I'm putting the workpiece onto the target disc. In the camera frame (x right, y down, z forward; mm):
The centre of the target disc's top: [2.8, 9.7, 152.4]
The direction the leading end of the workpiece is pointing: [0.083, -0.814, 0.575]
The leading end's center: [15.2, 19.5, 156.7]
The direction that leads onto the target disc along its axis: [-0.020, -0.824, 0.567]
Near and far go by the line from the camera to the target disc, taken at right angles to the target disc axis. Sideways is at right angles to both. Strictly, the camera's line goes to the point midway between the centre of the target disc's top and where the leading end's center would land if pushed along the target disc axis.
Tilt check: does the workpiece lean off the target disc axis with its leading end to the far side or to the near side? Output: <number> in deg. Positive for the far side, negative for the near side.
1.2

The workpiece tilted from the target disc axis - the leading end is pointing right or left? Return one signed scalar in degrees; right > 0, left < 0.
5.8

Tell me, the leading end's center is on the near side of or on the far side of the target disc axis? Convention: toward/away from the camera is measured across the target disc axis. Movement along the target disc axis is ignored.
Far side

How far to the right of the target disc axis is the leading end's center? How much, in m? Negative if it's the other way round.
0.012
